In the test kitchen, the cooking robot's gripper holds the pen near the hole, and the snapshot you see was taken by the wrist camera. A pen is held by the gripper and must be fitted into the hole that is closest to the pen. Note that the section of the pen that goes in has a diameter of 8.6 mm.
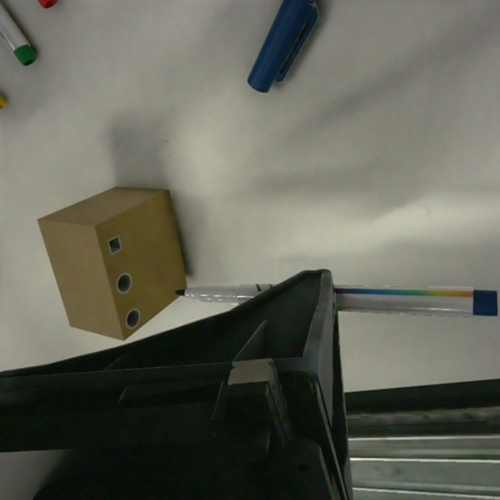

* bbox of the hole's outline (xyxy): [117, 274, 130, 292]
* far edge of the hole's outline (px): (130, 284)
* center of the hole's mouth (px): (124, 283)
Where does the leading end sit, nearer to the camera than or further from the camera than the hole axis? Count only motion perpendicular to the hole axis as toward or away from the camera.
nearer
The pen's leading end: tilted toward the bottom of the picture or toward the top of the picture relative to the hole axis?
down
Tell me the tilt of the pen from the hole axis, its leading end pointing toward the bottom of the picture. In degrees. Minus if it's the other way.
7.1
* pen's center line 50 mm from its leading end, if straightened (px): (268, 310)
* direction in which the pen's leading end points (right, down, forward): [-0.88, 0.02, 0.47]
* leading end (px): (175, 292)
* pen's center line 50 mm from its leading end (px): (269, 295)
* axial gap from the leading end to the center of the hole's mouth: 34.8 mm
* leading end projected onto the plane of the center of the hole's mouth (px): (121, 282)
